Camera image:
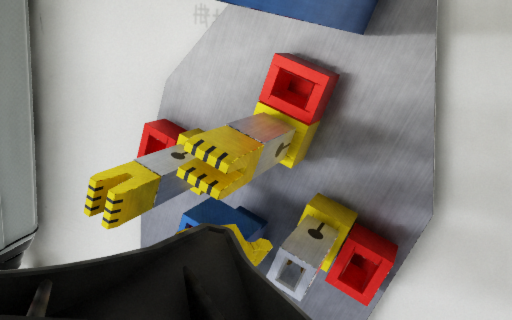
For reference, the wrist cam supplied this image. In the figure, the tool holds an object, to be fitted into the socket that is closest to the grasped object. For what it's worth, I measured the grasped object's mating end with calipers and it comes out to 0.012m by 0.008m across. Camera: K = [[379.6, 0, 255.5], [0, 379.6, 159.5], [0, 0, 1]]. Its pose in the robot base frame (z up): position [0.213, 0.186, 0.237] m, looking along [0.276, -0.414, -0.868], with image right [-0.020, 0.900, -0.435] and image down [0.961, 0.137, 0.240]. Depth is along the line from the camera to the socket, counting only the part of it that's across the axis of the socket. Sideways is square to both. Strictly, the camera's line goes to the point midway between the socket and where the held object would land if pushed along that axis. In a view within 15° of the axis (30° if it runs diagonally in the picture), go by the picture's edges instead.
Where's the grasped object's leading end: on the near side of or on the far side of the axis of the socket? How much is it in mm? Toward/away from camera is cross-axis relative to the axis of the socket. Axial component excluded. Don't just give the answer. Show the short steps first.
Leading end at (265, 251), socket at (290, 274)
Gap along the axis ≈ 3.5 mm
Pushed straight in, it lands at (267, 247)
Its miss has a component of 5.6 px to the near side
Scale that way ≈ 1.64 px/mm
Offset = 5.6 / 1.64 = 3.4 mm
Answer: 3.4 mm to the near side
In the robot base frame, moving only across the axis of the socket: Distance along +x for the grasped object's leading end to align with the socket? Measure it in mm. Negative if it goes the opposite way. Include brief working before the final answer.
Move right ≈ 16.5 mm, along [0.52, 0.85, 0.00]
Move to the far side ≈ 3.4 mm, along [0.85, -0.52, 0.00]
x: 16.5 × 0.52 + 3.4 × 0.85 = 11.5 mm
Answer: +11.5
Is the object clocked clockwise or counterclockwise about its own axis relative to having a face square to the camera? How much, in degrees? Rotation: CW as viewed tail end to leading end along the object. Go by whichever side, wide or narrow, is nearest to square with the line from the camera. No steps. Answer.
31° counterclockwise
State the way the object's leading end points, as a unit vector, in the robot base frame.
[0.22, 0.38, -0.90]
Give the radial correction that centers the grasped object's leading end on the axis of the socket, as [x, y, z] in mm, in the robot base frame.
[11.5, 12.3, 0.0]
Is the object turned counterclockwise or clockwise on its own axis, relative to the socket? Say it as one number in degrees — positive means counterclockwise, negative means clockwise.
-13
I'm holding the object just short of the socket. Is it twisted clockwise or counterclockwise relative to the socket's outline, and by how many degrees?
Clockwise, 13 degrees.
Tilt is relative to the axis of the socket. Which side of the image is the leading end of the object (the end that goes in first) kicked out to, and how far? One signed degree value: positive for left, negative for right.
-26°
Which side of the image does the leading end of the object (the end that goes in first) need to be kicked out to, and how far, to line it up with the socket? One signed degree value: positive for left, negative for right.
26°
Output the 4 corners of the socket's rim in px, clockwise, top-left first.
(286, 257), (304, 269), (293, 291), (275, 279)
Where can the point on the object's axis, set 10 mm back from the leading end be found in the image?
(250, 253)
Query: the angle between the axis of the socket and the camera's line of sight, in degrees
37
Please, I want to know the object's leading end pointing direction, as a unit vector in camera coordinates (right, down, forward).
[0.73, 0.04, 0.69]
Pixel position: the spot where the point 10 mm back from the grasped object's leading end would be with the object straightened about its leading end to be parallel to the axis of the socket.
(256, 260)
